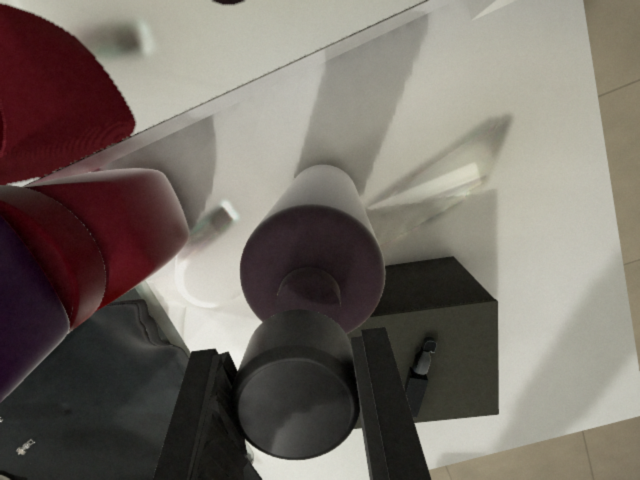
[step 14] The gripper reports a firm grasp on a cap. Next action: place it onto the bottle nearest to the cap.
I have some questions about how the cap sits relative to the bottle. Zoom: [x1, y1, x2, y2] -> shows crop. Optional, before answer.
[170, 210, 440, 480]
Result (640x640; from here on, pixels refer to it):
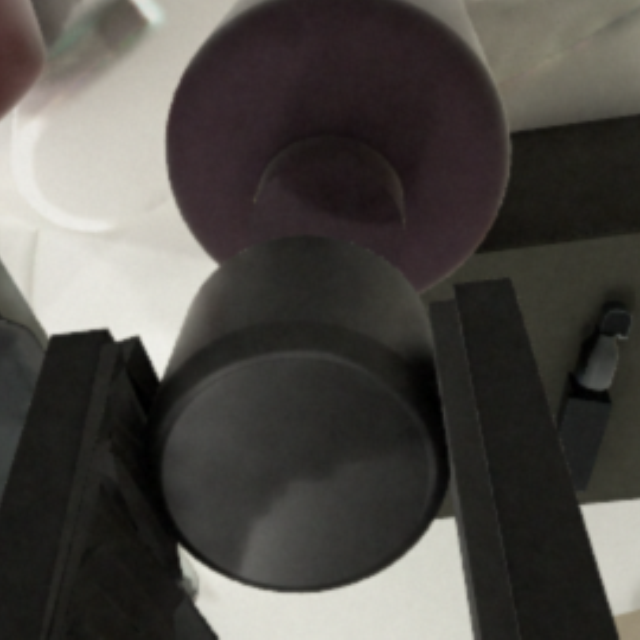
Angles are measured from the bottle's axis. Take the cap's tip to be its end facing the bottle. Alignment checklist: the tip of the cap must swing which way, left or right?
right
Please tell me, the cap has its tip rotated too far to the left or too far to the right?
Too far to the left.
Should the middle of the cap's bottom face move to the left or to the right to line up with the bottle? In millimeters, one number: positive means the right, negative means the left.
0.2
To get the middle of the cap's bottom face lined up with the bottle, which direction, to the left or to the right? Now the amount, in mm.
0.2 mm right
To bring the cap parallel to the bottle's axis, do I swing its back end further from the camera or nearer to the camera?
further
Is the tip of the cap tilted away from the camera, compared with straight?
Yes
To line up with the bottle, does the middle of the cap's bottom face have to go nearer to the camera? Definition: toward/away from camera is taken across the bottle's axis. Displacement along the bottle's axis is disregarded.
yes
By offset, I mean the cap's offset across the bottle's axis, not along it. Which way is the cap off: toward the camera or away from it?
Away from the camera, 3.1 mm.
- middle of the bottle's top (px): (325, 234)
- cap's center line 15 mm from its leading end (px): (300, 423)
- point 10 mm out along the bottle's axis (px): (321, 268)
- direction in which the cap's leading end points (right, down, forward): [-0.01, -0.23, 0.97]
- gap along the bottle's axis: 25.1 mm
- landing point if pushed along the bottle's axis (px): (322, 250)
